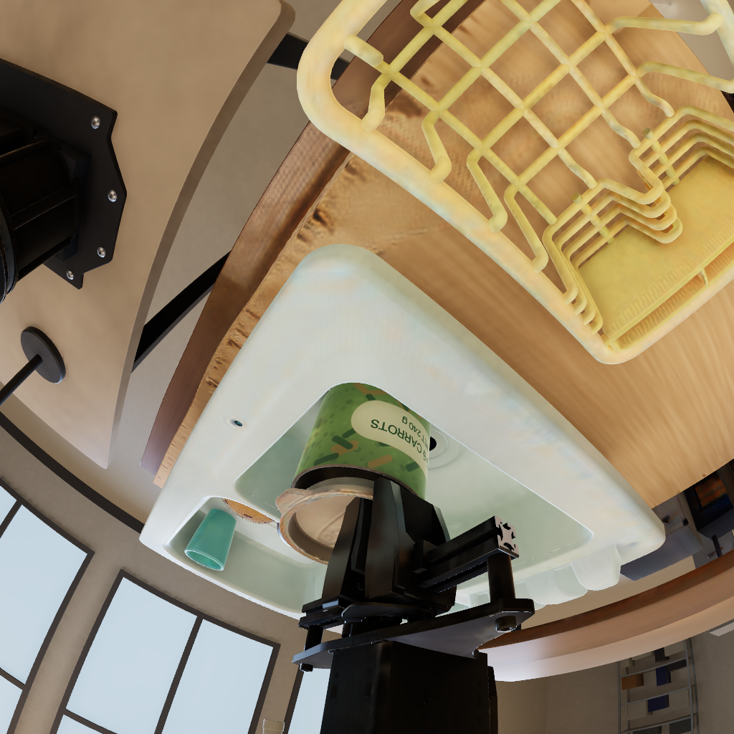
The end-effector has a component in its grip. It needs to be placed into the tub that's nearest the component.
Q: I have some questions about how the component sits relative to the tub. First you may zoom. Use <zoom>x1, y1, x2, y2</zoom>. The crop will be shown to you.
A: <zoom>200, 340, 460, 600</zoom>
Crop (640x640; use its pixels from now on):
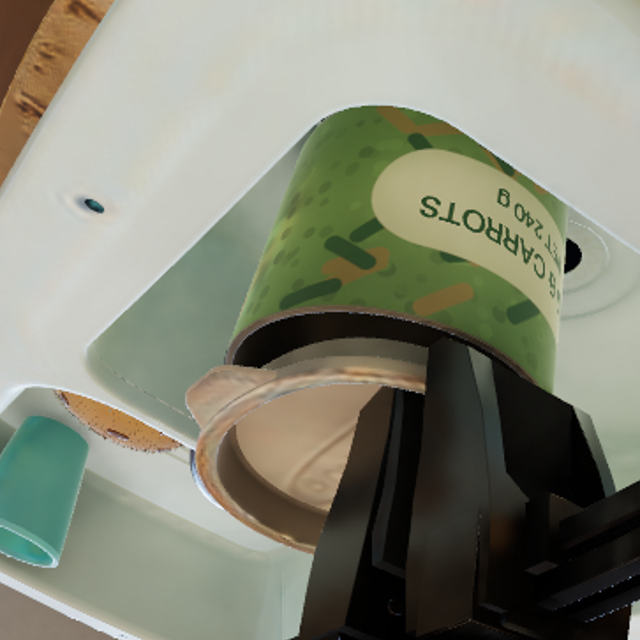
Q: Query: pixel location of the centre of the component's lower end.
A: [374, 439]
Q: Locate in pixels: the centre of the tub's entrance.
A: [383, 407]
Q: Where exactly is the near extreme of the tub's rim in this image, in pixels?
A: [404, 319]
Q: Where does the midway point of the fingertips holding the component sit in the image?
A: [477, 382]
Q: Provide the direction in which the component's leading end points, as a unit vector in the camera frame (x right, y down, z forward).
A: [0.07, -0.52, 0.85]
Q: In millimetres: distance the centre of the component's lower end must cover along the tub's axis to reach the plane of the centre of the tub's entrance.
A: 7.1 mm
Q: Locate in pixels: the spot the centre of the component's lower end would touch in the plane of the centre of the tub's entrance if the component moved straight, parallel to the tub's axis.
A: [381, 407]
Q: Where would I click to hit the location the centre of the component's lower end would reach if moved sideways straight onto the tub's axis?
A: [376, 439]
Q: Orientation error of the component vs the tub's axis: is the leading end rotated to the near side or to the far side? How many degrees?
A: 7 deg to the far side
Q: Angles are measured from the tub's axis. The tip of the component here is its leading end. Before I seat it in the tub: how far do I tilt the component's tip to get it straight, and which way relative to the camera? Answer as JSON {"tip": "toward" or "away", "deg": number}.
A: {"tip": "toward", "deg": 7}
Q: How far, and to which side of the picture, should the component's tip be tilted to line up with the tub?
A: 5° to the right
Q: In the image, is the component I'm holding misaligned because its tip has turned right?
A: No
